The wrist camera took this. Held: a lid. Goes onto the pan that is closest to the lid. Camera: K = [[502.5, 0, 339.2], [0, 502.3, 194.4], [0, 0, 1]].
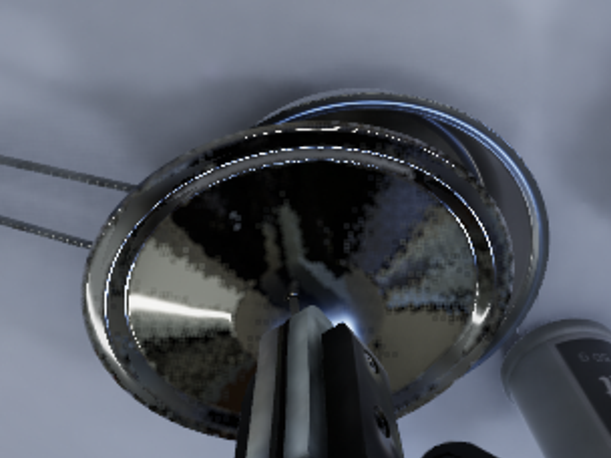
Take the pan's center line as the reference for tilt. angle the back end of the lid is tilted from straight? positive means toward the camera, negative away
-4.9°

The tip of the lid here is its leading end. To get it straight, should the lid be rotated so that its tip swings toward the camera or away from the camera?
Away from the camera

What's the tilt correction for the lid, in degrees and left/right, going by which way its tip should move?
3.0° right

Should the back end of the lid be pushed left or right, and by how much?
Left, 3.0°

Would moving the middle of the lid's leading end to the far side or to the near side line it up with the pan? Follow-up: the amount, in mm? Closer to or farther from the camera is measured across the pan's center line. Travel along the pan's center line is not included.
far side, 3 mm

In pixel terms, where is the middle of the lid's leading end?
(322, 305)

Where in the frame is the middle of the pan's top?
(363, 277)

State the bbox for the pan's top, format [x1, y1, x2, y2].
[170, 94, 550, 407]

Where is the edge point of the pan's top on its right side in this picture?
(550, 252)

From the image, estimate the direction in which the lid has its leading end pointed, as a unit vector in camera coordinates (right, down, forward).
[-0.14, -0.52, 0.84]

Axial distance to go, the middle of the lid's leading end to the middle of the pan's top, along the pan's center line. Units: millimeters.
13 mm

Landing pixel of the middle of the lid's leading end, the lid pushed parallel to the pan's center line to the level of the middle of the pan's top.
(319, 272)

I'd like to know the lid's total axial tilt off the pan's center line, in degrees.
5.7°
